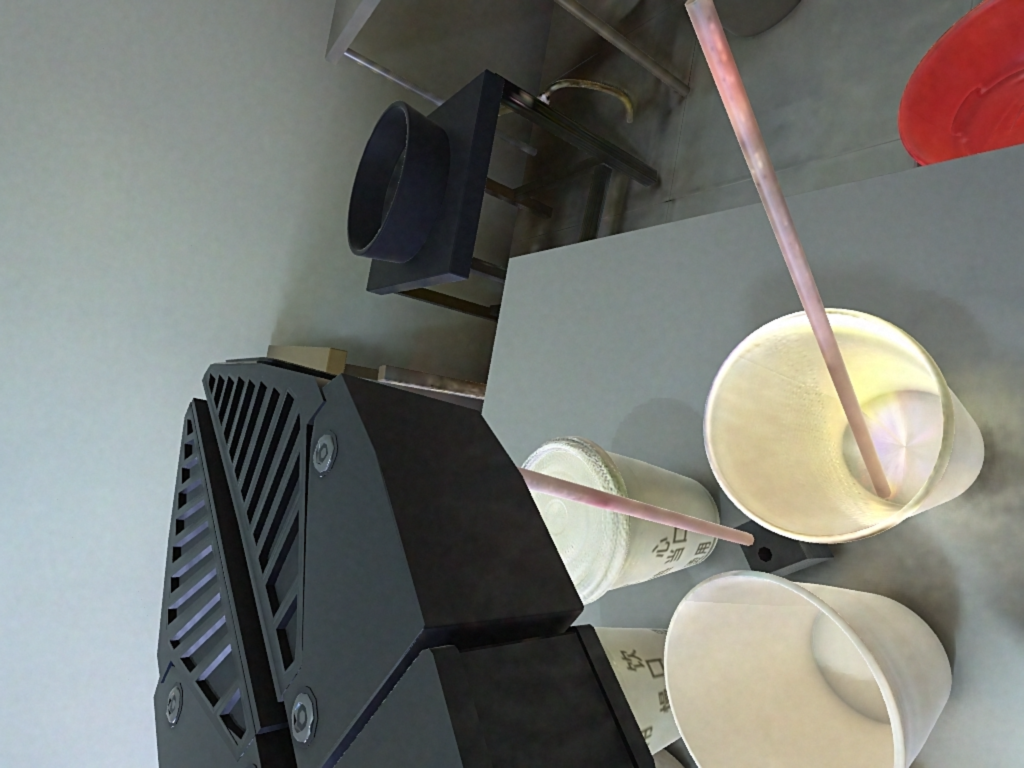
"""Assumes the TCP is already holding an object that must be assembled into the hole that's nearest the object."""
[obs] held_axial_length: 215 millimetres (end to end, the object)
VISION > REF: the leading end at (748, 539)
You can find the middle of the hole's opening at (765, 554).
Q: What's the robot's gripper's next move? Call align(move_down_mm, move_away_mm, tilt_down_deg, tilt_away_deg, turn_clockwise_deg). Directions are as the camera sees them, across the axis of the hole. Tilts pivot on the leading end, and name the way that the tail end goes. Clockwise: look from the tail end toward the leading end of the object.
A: align(6.8, 4.7, 7, 6, 0)
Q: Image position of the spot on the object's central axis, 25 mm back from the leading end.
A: (721, 532)
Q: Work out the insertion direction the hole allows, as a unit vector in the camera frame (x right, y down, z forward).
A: [0.80, 0.16, 0.57]
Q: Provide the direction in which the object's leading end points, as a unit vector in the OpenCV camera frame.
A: [0.74, 0.31, 0.61]
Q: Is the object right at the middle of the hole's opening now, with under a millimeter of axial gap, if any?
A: no
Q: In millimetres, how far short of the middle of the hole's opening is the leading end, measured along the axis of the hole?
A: 20.7 mm
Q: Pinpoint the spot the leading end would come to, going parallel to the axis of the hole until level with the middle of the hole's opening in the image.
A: (772, 539)
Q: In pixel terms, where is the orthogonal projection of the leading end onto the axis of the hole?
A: (741, 555)
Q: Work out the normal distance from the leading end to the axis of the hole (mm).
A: 8.3
